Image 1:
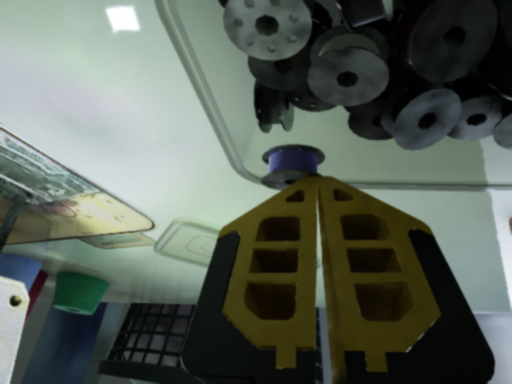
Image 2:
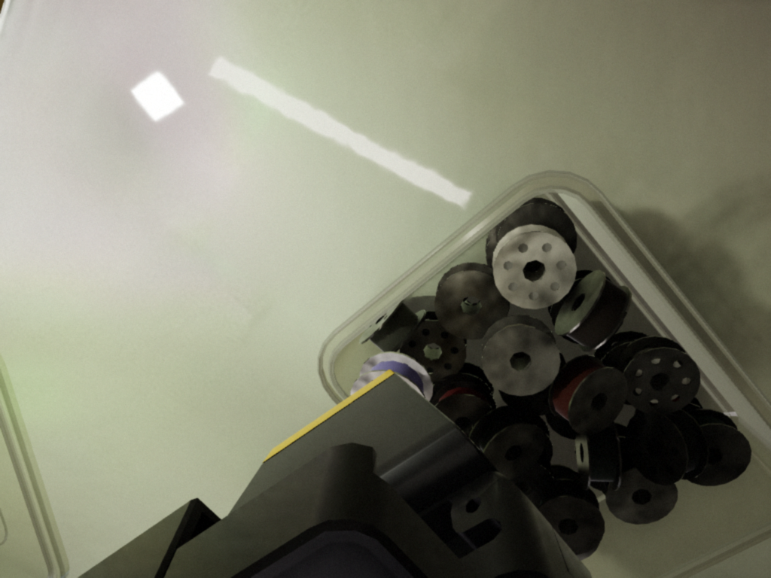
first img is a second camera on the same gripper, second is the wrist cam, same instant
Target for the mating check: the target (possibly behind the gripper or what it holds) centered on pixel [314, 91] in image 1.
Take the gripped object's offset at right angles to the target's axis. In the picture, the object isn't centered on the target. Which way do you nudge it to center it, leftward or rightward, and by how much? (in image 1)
Rightward, 4.9 mm
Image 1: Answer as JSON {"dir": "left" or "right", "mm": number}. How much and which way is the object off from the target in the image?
{"dir": "left", "mm": 4.9}
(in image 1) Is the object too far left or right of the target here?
left
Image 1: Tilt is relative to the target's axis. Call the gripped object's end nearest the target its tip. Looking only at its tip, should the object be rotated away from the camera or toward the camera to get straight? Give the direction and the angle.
Away from the camera, 12°
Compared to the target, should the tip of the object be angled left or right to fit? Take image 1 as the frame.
Right.
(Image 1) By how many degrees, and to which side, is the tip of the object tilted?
5° to the left
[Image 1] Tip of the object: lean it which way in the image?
Right
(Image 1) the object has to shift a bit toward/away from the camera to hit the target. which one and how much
toward, 7.0 mm
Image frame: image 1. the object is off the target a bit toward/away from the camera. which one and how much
away, 7.0 mm
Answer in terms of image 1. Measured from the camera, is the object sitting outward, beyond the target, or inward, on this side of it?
Outward
